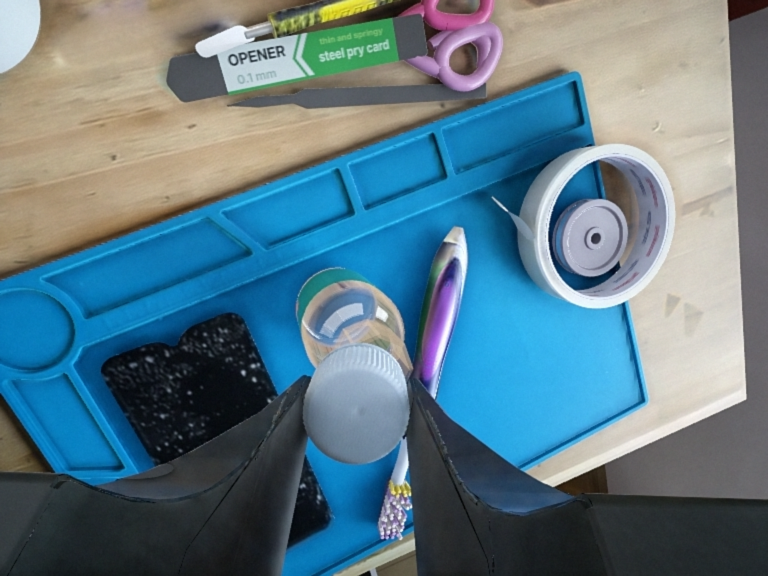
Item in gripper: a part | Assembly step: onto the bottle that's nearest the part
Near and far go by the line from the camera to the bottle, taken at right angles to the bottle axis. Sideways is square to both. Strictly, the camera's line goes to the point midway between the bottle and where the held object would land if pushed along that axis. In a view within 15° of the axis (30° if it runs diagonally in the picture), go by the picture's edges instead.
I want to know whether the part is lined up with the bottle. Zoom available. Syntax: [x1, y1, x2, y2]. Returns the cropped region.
[280, 290, 470, 480]
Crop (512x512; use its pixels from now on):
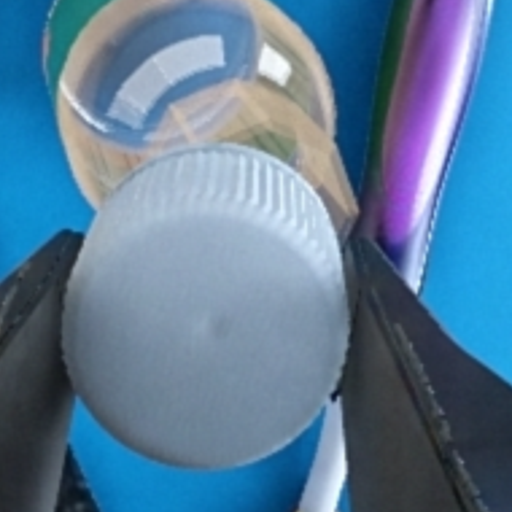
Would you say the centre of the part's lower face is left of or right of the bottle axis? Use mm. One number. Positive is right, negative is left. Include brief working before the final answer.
Leading end at [212, 264], bottle at [262, 216]
Gap along the axis ≈ 5.8 mm
Pushed straight on, it lands at [203, 246]
Its miss has a component of 66.2 px left
Scale that way ≈ 7.71 px/mm
Offset = 66.2 / 7.71 = 8.6 mm
=> -8.6
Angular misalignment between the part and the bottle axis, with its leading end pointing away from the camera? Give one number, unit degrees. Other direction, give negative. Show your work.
Leading end at [212, 264]
20 mm back along its center line: [205, 326]
If it were straight, that would be at [249, 339]
The difference has a component of 30.8 px closer to the camera
At about 8.11 px/mm, that's 30.8 / 8.11 = 3.8 mm
Its back end leans asin(3.8 / 20) = 11° that way, so its leading end points farther from the camera
=> +11
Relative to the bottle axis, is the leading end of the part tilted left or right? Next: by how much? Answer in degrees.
10° right
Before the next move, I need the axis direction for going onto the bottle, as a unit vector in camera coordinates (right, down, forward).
[-0.26, -0.20, 0.95]
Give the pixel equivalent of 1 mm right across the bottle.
7.6
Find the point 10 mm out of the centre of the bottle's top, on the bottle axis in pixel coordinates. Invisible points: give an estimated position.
[282, 246]
